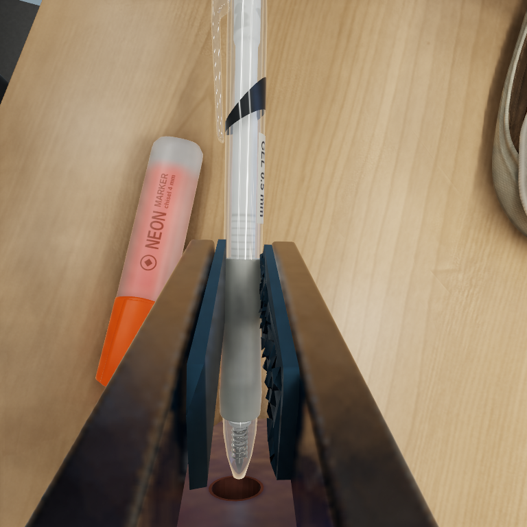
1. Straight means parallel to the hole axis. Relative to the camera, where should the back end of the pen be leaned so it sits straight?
Away from the camera

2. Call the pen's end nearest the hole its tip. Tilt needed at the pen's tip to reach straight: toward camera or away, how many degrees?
Toward, 12°

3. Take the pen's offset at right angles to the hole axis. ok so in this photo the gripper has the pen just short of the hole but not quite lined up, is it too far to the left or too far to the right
too far to the right

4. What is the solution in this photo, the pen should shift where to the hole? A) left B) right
A

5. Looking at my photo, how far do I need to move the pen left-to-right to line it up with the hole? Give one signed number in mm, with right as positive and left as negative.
-0.7 mm

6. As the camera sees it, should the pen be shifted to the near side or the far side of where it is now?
the near side
